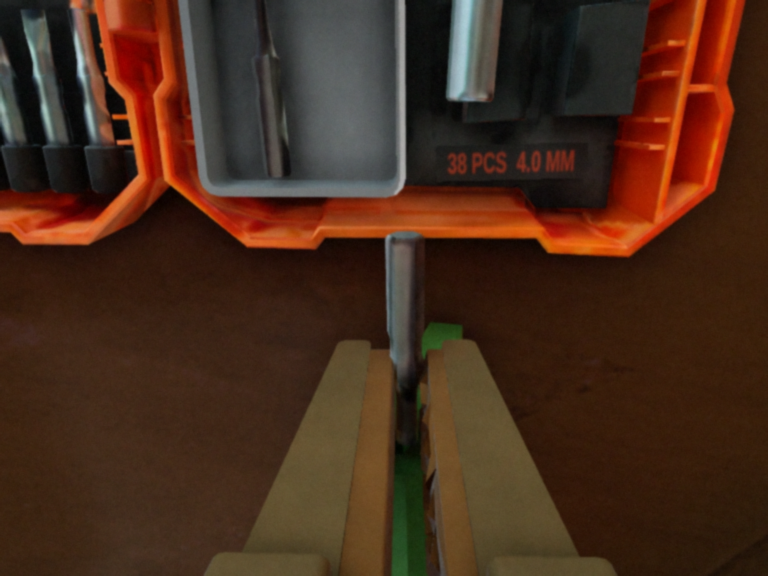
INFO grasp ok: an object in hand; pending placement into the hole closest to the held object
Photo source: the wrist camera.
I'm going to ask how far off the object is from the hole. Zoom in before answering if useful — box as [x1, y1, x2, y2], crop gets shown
[190, 200, 530, 540]
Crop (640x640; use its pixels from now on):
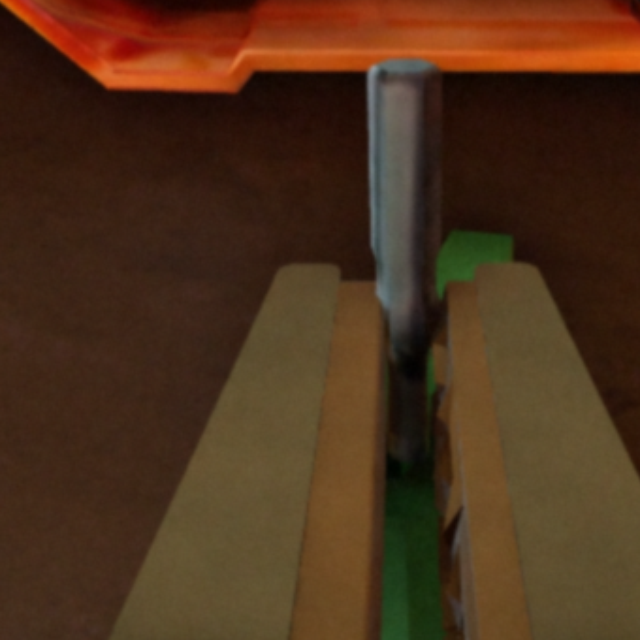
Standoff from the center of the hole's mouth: 2 mm
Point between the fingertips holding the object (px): [407, 352]
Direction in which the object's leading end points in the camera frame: [0.02, 0.94, 0.33]
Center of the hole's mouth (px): [380, 455]
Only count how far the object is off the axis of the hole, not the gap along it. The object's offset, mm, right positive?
2 mm
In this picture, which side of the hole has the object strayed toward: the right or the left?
It has strayed toward the right.
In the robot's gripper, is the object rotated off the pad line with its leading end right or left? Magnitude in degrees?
0 deg
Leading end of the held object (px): [408, 453]
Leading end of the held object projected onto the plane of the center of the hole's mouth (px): [408, 481]
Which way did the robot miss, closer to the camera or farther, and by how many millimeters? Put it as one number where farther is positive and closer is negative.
-3 mm
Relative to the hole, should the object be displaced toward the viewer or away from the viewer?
Away from the viewer
